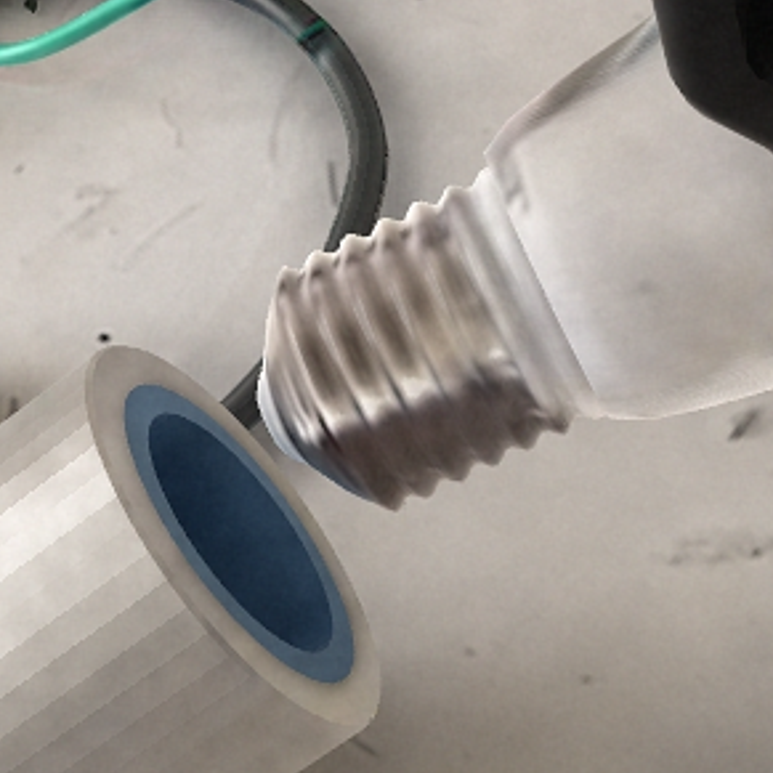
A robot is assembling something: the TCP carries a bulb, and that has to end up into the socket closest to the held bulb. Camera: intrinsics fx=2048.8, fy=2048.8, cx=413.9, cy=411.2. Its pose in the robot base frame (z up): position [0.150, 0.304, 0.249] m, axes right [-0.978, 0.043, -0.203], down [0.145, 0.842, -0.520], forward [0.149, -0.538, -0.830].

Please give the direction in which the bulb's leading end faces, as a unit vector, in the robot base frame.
[0.96, 0.26, -0.13]

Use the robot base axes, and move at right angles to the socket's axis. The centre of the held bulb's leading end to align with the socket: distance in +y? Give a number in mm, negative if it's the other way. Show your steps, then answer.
Move down in the image ≈ 7.3 mm, along [-0.45, 0.70, -0.56]
Move away from the camera ≈ 1.2 mm, along [-0.05, -0.64, -0.77]
y: 7.3 × 0.7 + 1.2 × -0.64 = 4.3 mm
Final answer: +4.3

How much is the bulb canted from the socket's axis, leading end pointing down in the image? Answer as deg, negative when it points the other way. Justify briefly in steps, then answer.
Leading end at (271, 423)
50 mm back along its center line: (716, 211)
If it were straight, that would be at (671, 134)
The difference has a component of 89.3 px down in the image
At about 10.14 px/mm, that's 89.3 / 10.14 = 8.8 mm
Its back end leans asin(8.8 / 50) = 10° that way, so its leading end points up in the image
Final answer: -10

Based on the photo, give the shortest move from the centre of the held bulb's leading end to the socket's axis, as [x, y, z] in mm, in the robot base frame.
[-3.4, 4.4, -5.0]

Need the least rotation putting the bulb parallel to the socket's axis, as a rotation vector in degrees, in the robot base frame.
[-2, 11, 4]

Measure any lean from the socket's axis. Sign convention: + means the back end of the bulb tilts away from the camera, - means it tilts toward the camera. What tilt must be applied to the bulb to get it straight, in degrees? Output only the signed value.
-6

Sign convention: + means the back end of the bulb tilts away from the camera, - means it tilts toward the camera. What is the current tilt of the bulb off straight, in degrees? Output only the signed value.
+6

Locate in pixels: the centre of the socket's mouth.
(243, 531)

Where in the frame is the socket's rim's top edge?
(158, 413)

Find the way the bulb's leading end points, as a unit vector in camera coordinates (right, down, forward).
[-0.90, 0.42, 0.11]

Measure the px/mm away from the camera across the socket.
3.1

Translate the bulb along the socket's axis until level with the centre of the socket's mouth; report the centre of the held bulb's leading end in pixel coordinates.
(198, 476)

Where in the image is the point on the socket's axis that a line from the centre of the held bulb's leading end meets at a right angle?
(315, 479)
